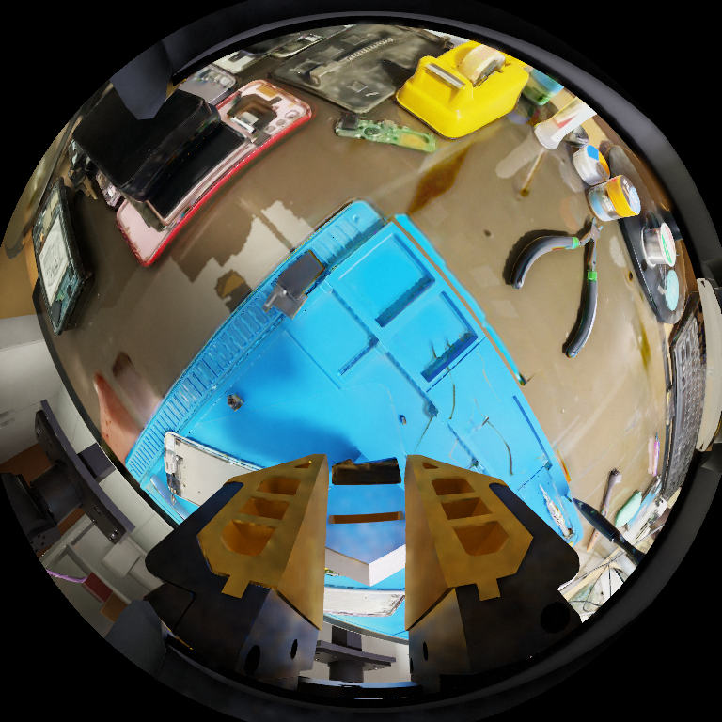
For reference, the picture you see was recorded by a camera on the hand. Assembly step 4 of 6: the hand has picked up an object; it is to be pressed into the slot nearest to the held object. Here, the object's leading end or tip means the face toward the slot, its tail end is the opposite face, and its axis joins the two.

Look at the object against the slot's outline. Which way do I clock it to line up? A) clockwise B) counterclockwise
B
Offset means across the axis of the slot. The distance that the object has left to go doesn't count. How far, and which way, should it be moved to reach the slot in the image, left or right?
1.1 mm left
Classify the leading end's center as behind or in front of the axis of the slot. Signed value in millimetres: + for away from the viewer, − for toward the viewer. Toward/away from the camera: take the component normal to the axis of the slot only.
-5.1
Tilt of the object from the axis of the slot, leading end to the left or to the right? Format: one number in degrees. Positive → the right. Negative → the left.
-1.0
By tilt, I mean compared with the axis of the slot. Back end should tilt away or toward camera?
toward
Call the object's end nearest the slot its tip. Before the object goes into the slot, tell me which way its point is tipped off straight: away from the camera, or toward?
Toward
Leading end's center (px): [366, 484]
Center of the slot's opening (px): [366, 518]
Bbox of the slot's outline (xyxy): [332, 511, 400, 523]
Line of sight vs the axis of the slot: 44.4°
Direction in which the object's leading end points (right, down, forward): [0.03, 1.00, 0.05]
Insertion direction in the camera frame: [0.05, 0.98, 0.19]
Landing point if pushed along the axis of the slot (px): [368, 526]
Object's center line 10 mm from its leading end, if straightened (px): [365, 463]
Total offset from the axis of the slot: 5.2 mm
